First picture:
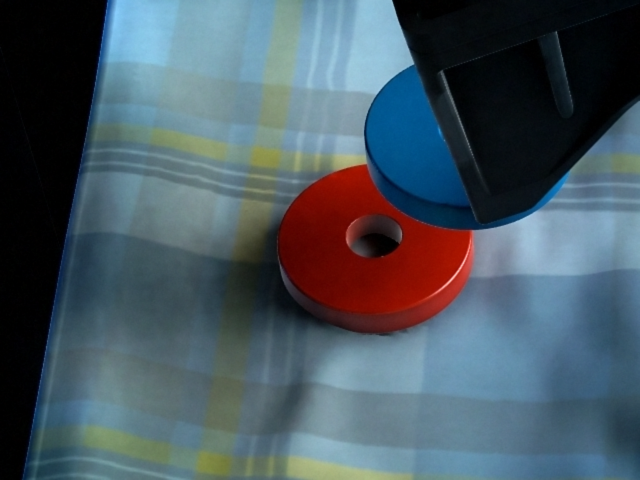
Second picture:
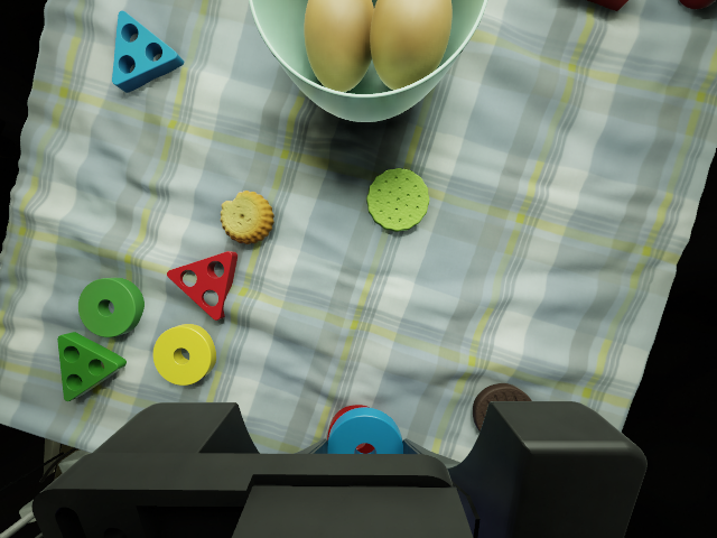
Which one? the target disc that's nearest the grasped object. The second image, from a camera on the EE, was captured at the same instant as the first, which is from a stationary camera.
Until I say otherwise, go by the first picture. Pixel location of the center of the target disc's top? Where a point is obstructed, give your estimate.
(374, 235)
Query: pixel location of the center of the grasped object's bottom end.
(469, 151)
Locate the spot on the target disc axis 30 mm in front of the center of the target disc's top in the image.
(363, 148)
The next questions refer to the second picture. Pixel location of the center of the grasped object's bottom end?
(365, 443)
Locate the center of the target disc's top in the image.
(357, 440)
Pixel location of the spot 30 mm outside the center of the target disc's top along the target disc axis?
(355, 479)
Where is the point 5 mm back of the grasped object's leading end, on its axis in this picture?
(365, 449)
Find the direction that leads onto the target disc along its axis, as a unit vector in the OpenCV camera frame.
[0.04, -0.04, 1.00]
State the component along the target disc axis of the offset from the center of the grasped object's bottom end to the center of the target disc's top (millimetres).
29.4 mm
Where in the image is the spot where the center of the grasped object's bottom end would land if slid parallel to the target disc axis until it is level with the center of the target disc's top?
(365, 411)
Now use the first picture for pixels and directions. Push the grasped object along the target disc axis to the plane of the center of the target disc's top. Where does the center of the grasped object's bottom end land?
(474, 236)
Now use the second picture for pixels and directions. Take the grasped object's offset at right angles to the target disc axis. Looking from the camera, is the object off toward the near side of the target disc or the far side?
Near side
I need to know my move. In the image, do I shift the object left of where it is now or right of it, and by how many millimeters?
Left of it, 5.3 mm
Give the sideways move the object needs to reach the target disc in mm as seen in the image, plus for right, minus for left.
-5.3 mm
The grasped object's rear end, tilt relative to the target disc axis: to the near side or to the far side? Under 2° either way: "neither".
neither
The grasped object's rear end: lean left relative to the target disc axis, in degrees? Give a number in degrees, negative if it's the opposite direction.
-1
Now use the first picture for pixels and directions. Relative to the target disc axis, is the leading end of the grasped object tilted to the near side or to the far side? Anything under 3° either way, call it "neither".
neither
